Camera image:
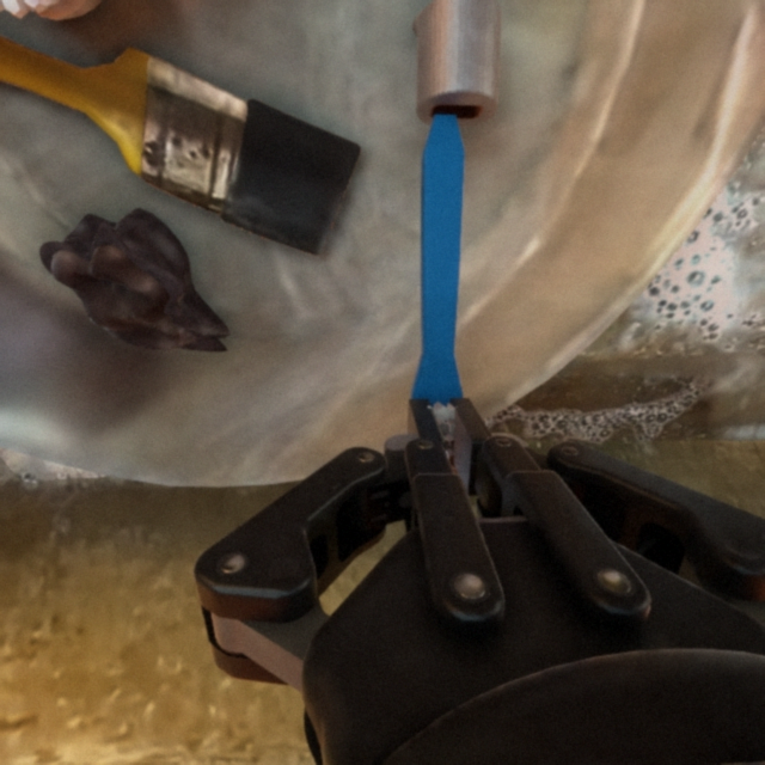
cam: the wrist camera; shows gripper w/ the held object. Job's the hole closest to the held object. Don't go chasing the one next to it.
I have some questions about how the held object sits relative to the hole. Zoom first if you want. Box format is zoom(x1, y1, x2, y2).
zoom(340, 70, 590, 320)
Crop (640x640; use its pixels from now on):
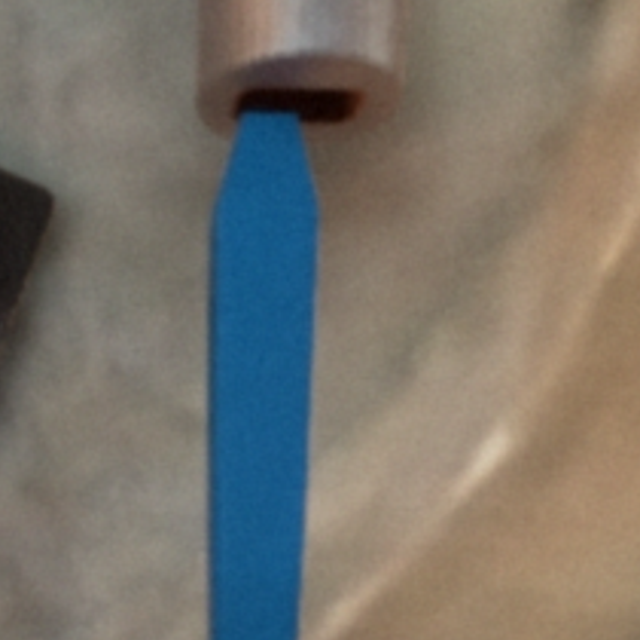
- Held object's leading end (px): [266, 120]
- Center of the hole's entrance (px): [297, 106]
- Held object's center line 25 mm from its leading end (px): [261, 303]
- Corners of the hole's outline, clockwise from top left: [243, 87], [366, 90], [347, 123], [232, 121]
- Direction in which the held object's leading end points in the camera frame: [0.00, -0.98, -0.19]
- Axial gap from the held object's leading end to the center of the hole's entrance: 3 mm
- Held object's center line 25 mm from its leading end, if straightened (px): [261, 302]
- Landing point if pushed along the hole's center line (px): [266, 101]
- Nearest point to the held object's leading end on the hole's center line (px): [297, 125]
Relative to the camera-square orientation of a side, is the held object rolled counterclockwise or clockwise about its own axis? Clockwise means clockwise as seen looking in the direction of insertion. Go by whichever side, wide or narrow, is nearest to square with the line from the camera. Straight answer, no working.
Clockwise
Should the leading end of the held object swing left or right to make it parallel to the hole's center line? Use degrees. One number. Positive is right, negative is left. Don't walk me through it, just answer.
0
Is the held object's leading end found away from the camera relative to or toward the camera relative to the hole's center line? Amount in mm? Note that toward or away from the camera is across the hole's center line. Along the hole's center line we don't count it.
Toward, 2 mm
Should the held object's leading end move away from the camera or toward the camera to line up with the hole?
Away
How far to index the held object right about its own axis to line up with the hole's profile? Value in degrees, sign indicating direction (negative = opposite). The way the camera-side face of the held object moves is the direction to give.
-1
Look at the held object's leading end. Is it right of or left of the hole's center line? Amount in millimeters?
Left, 5 mm
